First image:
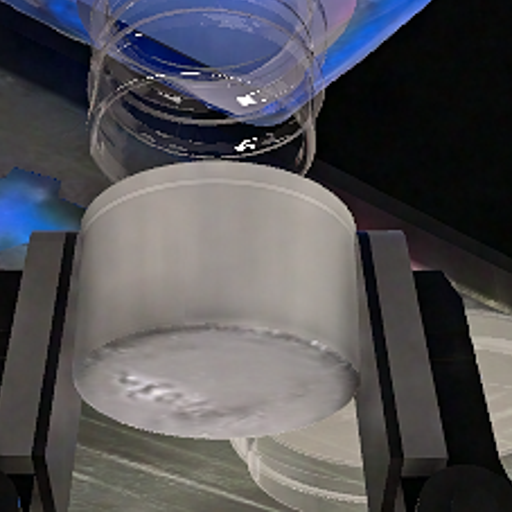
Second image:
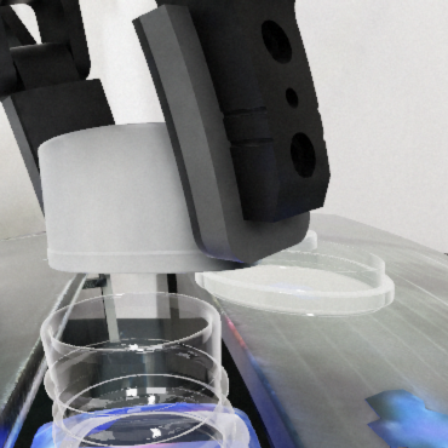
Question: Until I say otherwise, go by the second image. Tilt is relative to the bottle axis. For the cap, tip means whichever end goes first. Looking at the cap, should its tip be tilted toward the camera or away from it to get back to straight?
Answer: away

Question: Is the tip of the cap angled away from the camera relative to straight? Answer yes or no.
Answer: no

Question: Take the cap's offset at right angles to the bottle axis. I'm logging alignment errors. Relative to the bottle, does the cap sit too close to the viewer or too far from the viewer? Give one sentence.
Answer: It sits too far from the viewer.

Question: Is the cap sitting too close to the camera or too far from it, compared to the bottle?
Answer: Too far

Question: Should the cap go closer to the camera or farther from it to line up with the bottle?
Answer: Closer

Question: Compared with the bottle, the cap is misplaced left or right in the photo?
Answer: Right

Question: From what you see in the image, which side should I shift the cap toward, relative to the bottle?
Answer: The left

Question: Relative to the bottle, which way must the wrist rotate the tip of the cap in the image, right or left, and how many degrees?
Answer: Right, 3 degrees

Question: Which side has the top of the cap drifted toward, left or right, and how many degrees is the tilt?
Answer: Right, 3°

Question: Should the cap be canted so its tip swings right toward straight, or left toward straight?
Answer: Right
